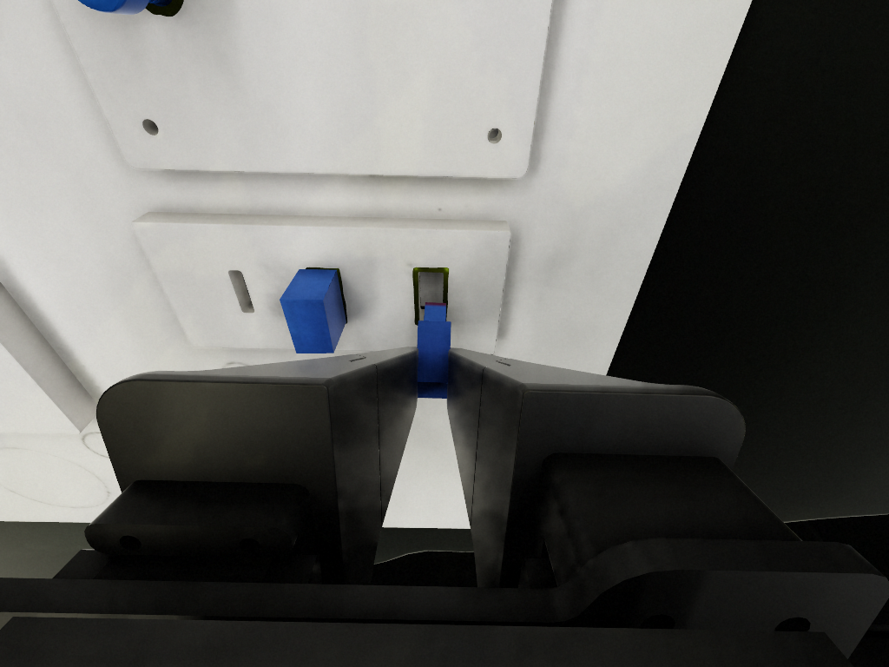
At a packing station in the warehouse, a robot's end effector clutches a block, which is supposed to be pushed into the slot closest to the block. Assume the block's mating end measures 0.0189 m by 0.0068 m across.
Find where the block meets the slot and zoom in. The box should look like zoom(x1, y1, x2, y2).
zoom(350, 260, 560, 470)
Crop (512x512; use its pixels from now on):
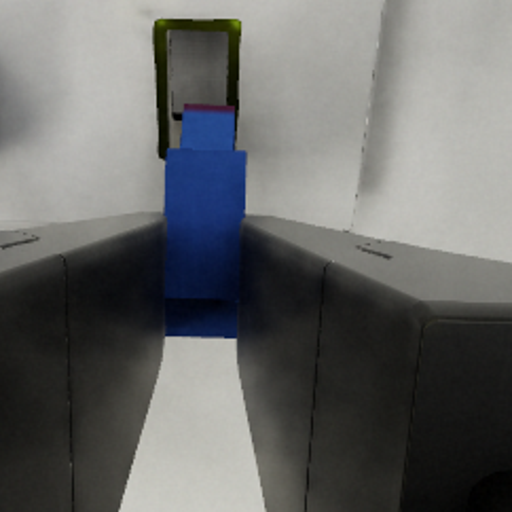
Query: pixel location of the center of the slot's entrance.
(197, 95)
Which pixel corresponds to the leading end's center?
(207, 149)
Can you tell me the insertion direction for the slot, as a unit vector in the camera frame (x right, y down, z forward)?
[0.01, -0.62, 0.79]
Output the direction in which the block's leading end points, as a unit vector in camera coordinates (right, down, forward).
[0.02, -0.79, 0.61]
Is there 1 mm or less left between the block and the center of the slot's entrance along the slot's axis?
no
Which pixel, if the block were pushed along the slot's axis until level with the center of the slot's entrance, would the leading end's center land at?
(208, 119)
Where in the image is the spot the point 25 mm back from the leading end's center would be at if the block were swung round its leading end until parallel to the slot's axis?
(202, 276)
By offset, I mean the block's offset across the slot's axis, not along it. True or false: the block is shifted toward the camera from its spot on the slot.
False
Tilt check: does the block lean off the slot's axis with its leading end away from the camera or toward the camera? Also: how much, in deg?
toward, 15°
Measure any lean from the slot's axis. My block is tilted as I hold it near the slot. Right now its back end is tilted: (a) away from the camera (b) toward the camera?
a
